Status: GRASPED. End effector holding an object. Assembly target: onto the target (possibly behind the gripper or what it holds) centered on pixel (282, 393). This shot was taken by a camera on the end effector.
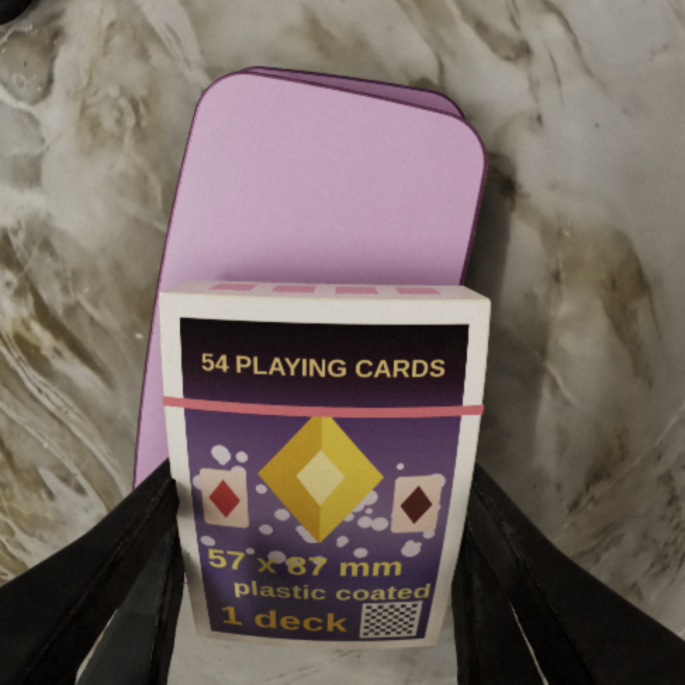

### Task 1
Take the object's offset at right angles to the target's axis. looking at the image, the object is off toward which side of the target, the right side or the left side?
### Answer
the right side
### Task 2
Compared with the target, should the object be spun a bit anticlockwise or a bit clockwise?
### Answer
clockwise
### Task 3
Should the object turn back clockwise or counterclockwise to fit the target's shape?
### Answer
clockwise
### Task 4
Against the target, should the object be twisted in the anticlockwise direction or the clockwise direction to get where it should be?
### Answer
clockwise
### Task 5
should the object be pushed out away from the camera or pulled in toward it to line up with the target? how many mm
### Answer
pulled in toward the camera, 15.9 mm
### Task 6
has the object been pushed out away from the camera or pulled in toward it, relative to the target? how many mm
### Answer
pushed out away from the camera, 15.9 mm
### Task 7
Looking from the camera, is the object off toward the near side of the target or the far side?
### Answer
Far side
